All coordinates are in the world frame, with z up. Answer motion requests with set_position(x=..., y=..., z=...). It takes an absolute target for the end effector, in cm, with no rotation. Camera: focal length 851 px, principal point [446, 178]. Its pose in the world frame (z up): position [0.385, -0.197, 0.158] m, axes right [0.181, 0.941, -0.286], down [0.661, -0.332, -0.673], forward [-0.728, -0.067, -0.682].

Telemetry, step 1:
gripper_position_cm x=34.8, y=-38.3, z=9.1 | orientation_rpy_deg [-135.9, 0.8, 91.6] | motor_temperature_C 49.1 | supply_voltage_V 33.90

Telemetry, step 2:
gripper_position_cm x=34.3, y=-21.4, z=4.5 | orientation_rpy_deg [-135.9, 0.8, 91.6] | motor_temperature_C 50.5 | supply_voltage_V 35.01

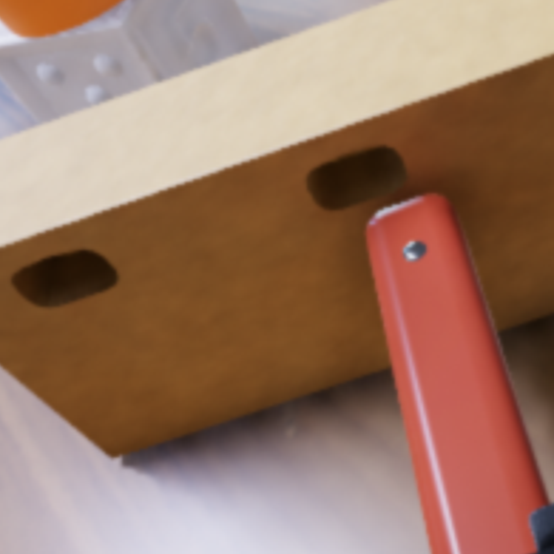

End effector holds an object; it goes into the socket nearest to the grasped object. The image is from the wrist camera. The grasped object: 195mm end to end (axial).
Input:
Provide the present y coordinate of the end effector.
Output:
-21.4 cm
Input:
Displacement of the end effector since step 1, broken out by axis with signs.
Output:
x=-0.5, y=16.9, z=-4.6
